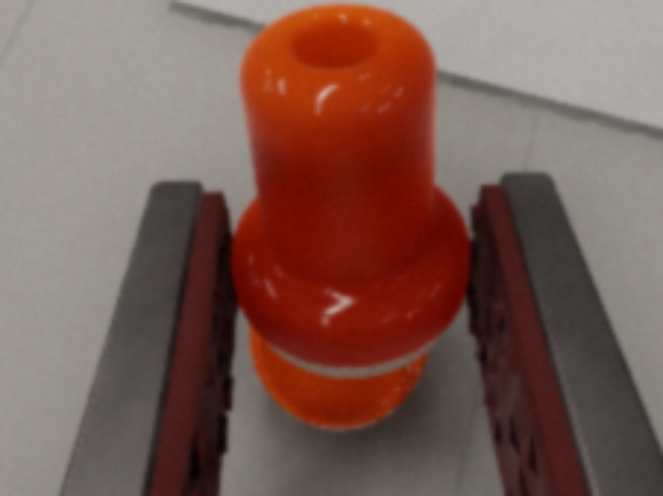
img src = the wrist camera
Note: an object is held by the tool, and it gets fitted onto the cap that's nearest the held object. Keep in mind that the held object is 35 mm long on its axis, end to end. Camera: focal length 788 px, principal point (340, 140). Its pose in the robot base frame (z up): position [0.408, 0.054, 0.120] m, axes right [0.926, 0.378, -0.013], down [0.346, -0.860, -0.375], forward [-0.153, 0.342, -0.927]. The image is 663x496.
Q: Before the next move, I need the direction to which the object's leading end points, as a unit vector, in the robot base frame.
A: [0.22, -0.43, -0.88]
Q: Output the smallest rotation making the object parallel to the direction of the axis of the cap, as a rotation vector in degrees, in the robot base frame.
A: [26, 13, 0]
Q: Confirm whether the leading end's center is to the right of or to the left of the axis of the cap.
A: Right
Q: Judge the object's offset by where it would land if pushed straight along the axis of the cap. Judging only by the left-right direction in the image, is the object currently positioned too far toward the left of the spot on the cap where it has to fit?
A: No
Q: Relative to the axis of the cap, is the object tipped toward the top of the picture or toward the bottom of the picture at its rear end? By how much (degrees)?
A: 29° up
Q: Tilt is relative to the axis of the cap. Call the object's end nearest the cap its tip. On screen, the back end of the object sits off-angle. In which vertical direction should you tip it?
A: Down
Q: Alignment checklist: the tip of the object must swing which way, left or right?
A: left
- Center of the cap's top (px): (339, 332)
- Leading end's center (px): (353, 301)
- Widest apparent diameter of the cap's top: 185 px
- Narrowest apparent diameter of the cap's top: 178 px
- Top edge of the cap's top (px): (339, 243)
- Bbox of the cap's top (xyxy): [248, 243, 429, 427]
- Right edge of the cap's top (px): (430, 331)
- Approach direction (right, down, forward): [0.01, 0.37, 0.93]
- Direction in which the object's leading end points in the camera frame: [0.06, 0.77, 0.63]
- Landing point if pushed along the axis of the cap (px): (353, 329)
